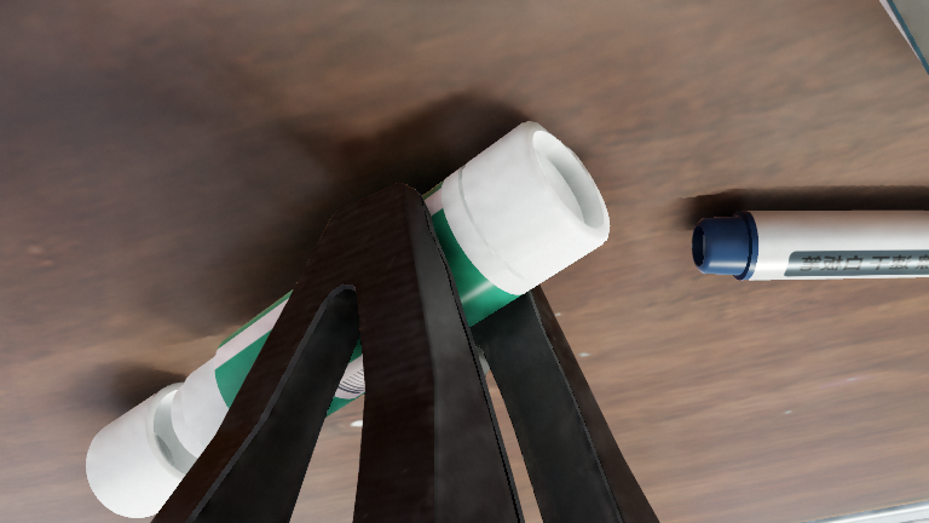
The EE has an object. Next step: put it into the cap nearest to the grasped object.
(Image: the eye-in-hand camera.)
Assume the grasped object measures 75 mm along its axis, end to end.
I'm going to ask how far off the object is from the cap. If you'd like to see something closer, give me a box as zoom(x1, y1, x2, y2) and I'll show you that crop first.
zoom(20, 223, 320, 523)
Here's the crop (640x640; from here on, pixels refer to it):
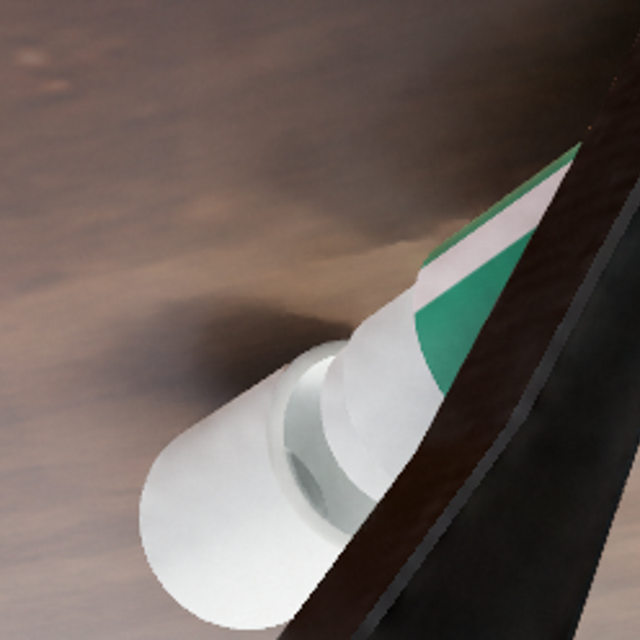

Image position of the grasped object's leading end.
(394, 430)

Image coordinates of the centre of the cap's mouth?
(371, 446)

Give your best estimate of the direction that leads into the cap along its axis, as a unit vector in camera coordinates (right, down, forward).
[-0.72, 0.43, 0.54]

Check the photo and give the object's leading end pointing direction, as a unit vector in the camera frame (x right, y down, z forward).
[-0.75, 0.50, 0.44]

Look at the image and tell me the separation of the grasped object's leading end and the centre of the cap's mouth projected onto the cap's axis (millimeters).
14.5

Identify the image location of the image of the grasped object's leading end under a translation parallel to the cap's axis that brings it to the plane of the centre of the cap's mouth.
(290, 491)

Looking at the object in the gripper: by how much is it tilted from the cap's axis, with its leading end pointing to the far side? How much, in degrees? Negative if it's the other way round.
-7

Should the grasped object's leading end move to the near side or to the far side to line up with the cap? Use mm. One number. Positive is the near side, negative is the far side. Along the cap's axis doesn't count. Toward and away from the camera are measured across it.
-9.2

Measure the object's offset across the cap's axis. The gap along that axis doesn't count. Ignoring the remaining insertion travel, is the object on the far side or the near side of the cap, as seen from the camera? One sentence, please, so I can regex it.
It is on the near side.

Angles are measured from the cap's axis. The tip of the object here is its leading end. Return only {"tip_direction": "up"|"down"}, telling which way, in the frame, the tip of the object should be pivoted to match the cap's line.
{"tip_direction": "up"}
